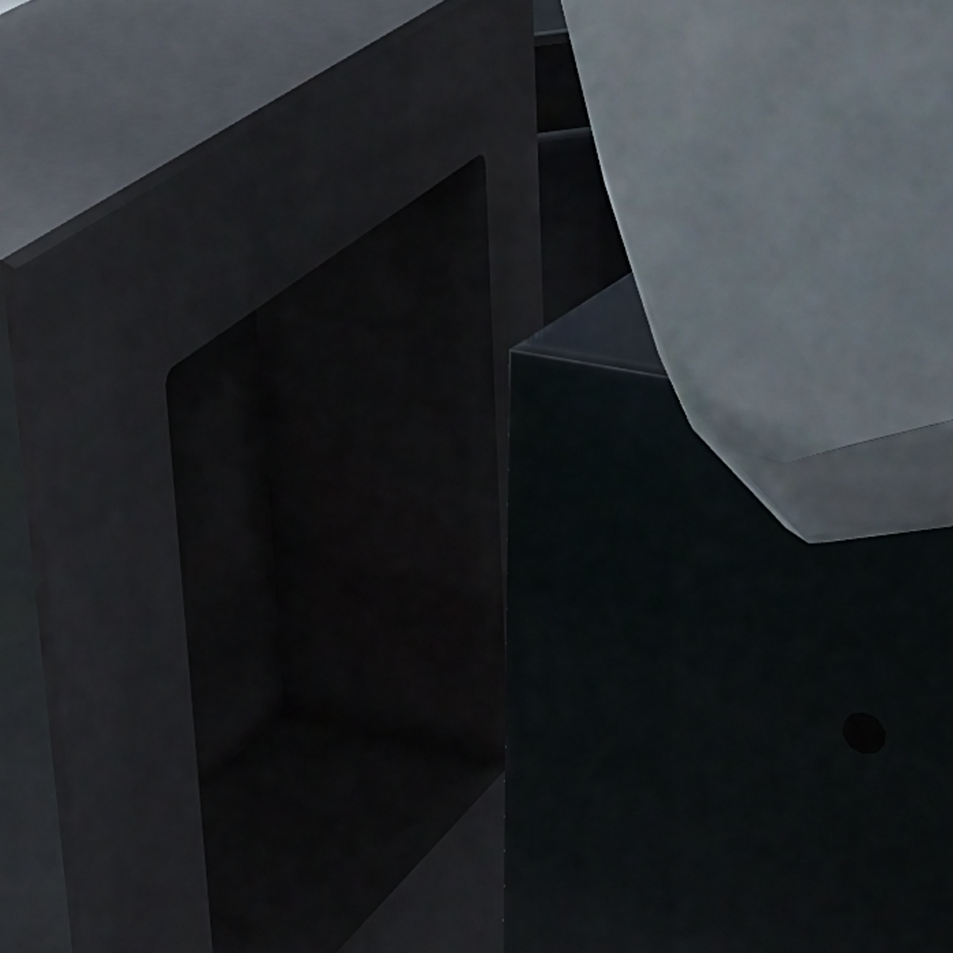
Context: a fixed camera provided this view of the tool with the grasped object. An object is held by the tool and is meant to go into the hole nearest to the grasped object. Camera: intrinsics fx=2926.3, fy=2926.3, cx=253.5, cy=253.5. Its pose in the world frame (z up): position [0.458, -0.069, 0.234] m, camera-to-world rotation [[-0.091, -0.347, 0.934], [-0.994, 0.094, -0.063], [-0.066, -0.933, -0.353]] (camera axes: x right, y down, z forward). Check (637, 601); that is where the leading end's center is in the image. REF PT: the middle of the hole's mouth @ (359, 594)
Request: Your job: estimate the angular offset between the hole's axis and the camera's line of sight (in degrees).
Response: 63
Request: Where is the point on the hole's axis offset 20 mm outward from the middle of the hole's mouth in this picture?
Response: (530, 630)
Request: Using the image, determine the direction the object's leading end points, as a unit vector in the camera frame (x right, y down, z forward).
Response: [-0.86, -0.14, 0.50]
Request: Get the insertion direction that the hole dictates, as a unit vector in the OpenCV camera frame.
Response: [-0.86, -0.13, 0.50]
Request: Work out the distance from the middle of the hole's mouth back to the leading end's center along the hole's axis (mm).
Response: 29.0
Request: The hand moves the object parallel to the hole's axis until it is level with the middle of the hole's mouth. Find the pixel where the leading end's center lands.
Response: (386, 551)
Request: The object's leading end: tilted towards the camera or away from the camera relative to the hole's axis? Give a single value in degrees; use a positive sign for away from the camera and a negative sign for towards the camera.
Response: 0
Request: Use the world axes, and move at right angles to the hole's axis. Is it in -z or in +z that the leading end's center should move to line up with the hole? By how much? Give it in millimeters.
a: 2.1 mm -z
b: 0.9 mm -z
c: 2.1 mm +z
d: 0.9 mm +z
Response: a
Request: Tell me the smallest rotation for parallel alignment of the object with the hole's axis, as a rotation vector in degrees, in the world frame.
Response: [0, 0, 0]
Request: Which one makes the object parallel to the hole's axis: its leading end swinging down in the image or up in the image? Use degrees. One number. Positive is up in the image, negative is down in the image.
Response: -1
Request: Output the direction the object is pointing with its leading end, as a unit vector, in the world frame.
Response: [0.59, 0.81, 0.01]
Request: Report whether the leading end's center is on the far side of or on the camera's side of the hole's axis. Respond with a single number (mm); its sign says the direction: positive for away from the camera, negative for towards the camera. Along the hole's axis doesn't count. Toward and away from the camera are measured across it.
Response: +4.5
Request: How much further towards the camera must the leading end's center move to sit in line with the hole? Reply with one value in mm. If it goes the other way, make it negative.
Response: +4.5
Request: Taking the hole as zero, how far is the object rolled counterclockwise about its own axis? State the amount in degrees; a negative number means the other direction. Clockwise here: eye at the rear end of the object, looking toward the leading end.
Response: -5
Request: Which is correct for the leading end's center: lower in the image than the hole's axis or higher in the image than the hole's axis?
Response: higher
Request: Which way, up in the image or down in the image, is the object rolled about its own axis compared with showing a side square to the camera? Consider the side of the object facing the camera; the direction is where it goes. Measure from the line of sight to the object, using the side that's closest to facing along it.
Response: down
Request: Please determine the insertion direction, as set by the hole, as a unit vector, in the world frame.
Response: [0.59, 0.81, 0.00]
